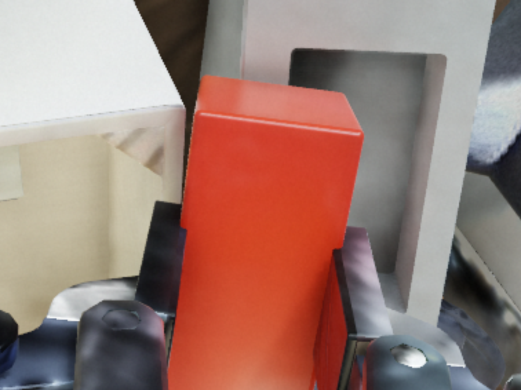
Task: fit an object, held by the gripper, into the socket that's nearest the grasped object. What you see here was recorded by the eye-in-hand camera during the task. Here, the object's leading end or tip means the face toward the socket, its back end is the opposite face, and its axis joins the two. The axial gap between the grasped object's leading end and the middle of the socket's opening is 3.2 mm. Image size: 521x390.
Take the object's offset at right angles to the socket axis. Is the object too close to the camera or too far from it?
Too far
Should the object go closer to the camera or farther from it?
Closer
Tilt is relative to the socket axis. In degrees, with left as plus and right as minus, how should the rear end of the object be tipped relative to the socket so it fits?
+2°
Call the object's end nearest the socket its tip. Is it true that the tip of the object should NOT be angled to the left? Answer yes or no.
yes
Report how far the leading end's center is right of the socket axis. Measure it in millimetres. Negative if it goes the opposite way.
-22
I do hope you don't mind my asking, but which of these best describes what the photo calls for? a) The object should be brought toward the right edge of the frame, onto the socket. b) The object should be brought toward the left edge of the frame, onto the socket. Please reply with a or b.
a
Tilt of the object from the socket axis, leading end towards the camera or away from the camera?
Away
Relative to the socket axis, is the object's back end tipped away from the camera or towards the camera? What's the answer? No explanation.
Towards
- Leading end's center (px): [252, 220]
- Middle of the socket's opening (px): [352, 191]
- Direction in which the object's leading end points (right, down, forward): [0.00, -0.34, 0.94]
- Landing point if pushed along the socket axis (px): [251, 213]
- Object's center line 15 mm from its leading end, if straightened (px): [252, 256]
